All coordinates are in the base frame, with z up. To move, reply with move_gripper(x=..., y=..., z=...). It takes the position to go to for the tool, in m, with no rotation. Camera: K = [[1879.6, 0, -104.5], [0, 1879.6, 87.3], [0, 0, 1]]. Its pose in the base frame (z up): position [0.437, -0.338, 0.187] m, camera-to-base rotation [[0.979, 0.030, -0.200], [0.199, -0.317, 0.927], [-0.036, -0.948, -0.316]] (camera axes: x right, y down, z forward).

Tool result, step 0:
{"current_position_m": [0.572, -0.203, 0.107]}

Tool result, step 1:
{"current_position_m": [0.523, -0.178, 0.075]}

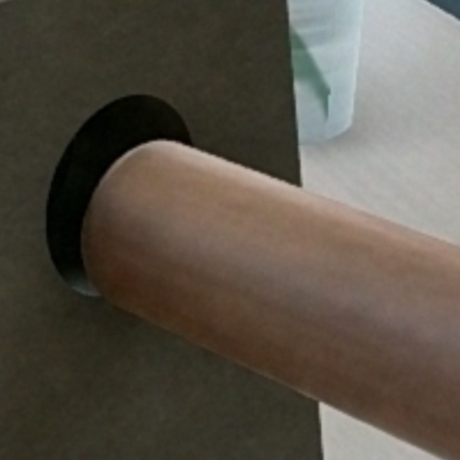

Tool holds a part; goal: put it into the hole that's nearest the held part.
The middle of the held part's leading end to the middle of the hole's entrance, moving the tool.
move_gripper(x=0.521, y=-0.178, z=0.078)
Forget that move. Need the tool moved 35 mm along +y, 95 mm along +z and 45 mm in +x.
move_gripper(x=0.568, y=-0.143, z=0.170)
